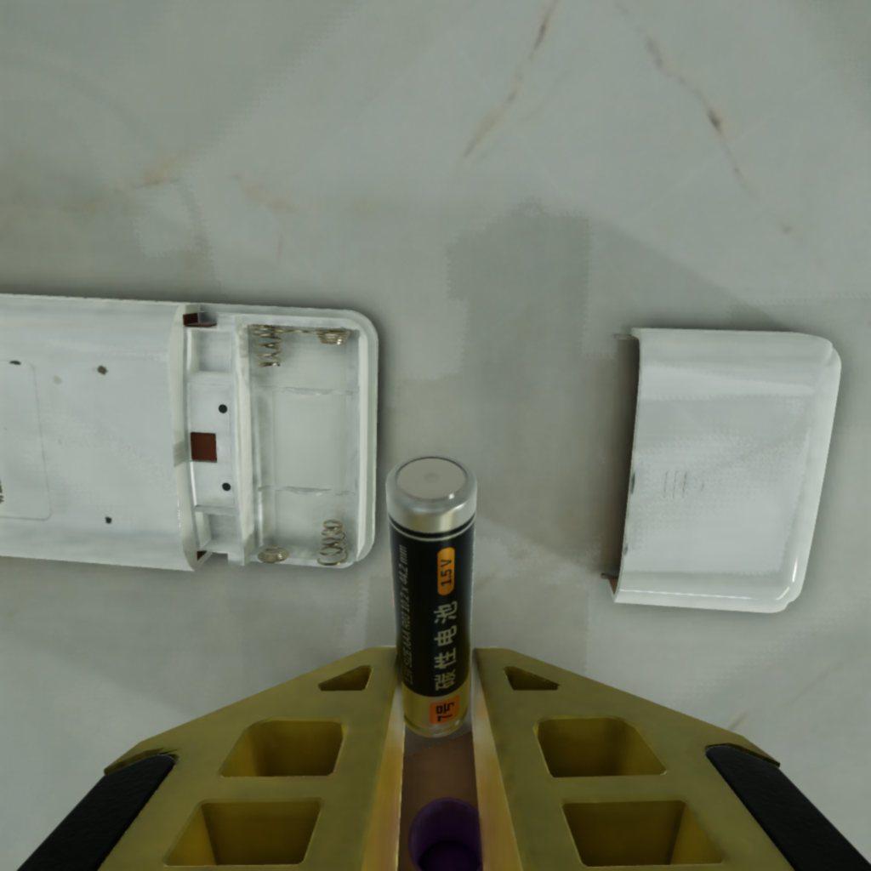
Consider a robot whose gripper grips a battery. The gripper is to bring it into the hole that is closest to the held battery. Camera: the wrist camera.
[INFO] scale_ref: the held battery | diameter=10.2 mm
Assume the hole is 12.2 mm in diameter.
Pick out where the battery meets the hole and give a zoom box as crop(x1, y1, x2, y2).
crop(260, 451, 680, 871)
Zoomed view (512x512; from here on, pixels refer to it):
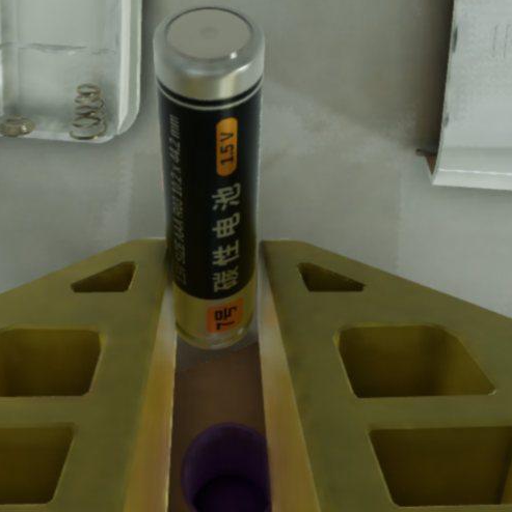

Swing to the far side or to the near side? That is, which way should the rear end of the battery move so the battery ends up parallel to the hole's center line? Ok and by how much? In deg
Near side, 0.9°

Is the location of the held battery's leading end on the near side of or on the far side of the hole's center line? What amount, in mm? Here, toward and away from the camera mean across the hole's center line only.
Far side, 7.6 mm

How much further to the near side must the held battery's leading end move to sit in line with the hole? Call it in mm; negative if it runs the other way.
+7.6

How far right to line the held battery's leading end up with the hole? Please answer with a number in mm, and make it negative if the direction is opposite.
+2.0

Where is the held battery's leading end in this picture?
[212, 317]

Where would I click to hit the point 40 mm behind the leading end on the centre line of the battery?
[209, 71]

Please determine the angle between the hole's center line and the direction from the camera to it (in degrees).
22.1°

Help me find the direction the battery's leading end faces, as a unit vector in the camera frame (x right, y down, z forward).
[0.01, 0.83, 0.56]

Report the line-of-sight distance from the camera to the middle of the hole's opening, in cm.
12.1 cm

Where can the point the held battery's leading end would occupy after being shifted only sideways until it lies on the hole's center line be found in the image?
[229, 379]

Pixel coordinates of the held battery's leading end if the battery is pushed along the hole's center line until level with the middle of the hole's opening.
[215, 415]

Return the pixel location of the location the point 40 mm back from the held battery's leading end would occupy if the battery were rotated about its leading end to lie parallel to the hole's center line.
[205, 75]

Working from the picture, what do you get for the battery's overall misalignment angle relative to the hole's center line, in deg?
1.1°
